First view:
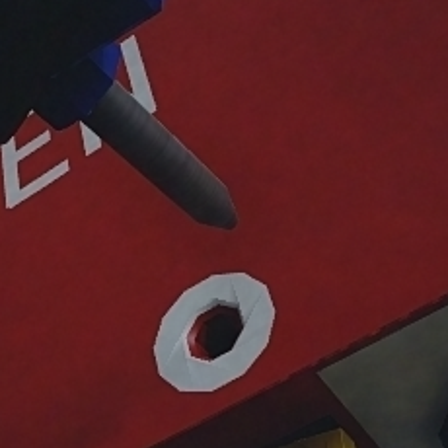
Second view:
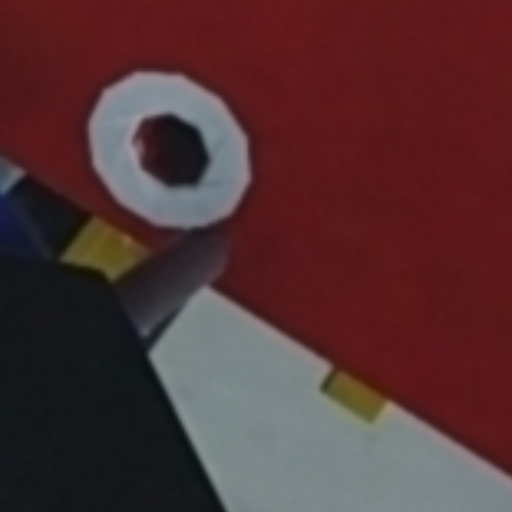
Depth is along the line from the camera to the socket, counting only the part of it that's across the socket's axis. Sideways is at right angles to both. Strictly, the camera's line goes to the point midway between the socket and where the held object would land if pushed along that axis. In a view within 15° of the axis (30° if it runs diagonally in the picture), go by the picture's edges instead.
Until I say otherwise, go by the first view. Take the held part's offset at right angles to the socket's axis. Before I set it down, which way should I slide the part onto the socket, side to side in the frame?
Left
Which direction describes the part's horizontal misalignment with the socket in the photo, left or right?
Right
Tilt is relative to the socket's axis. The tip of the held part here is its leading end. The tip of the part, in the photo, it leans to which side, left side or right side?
right
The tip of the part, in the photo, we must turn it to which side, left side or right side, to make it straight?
left
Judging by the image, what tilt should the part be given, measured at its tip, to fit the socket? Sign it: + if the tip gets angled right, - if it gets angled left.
-7.3°
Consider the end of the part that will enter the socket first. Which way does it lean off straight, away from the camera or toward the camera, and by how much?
Toward the camera, 6.0°
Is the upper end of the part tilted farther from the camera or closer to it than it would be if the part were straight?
farther
